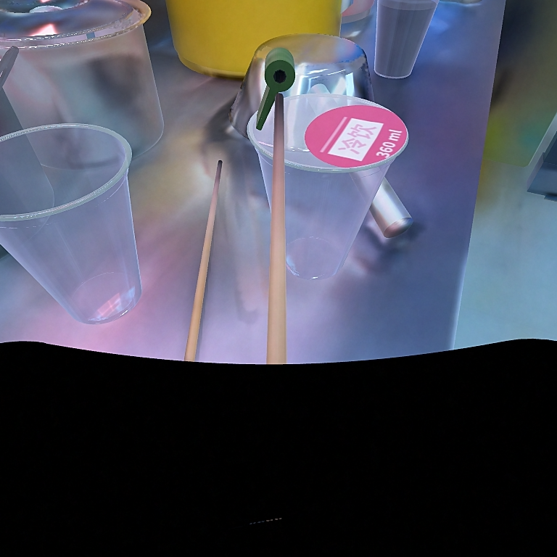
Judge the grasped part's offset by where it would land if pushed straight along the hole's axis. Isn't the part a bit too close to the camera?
No
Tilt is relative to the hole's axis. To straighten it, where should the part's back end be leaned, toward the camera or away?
It should be leaned toward the camera.
